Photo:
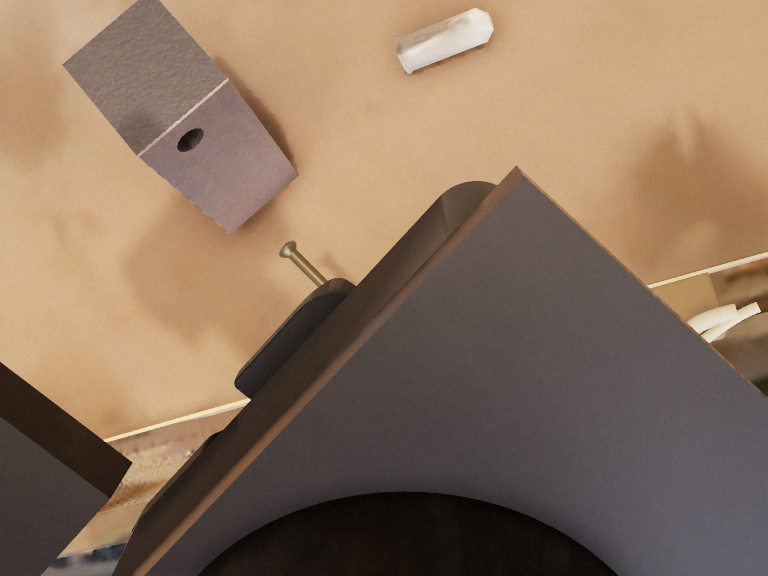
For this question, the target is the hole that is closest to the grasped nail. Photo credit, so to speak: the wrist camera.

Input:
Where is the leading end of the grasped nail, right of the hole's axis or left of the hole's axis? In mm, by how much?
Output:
Right, 0.7 mm
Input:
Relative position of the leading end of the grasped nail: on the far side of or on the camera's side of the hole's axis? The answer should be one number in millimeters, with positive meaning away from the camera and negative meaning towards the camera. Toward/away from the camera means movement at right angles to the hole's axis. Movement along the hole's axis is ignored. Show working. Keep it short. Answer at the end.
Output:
Leading end at (285, 246), hole at (190, 140)
Gap along the axis ≈ 33.6 mm
Pushed straight in, it lands at (196, 142)
Its miss has a component of 5.0 px away from the camera
Scale that way ≈ 2.28 px/mm
Offset = 5.0 / 2.28 = 2.2 mm
=> 2.2
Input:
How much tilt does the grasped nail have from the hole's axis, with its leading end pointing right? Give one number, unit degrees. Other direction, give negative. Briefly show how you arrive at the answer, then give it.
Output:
Leading end at (285, 246)
10 mm back along its center line: (317, 278)
If it were straight, that would be at (313, 279)
The difference has a component of 3.9 px right
At about 4.61 px/mm, that's 3.9 / 4.61 = 0.8 mm
Its tail end leans asin(0.8 / 10) = 5° that way, so its leading end points left
=> -5
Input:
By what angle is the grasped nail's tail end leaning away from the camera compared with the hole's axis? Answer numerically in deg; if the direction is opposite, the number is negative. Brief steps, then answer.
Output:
If it were straight, the grasped nail would be seen about 68° from end-on
It's seen about 78° from end-on
Its tail end leans 78 - 68 = 10° away from the camera, so its leading end points towards the camera
=> 10
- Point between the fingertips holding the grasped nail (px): (410, 366)
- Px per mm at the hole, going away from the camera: 2.3
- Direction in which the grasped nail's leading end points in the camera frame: [-0.71, -0.70, 0.10]
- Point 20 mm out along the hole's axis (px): (242, 201)
